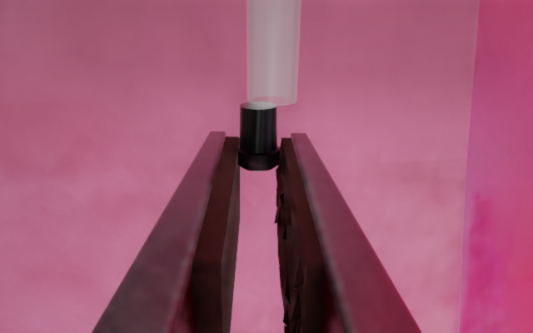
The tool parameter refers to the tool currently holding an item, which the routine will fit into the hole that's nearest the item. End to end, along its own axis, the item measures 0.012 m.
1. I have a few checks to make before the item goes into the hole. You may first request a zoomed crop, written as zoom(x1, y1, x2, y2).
zoom(200, 70, 320, 190)
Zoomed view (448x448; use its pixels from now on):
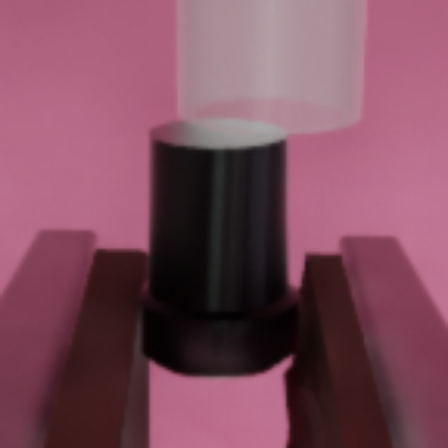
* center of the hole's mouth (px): (268, 114)
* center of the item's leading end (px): (218, 132)
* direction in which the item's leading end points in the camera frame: [0.01, -0.93, -0.37]

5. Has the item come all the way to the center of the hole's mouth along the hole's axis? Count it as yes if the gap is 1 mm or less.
yes
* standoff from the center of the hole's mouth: 0.4 mm
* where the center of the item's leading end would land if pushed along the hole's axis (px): (218, 125)
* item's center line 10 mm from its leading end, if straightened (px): (217, 320)

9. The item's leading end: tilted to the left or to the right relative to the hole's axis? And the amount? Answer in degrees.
0.2° left

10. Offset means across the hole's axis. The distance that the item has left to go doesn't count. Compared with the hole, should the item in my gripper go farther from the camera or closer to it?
It should go farther from the camera.

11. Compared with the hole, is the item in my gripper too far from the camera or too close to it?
It's too close to the camera.

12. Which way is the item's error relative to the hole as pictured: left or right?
Left

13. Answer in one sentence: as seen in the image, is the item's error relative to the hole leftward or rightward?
Its error is leftward.
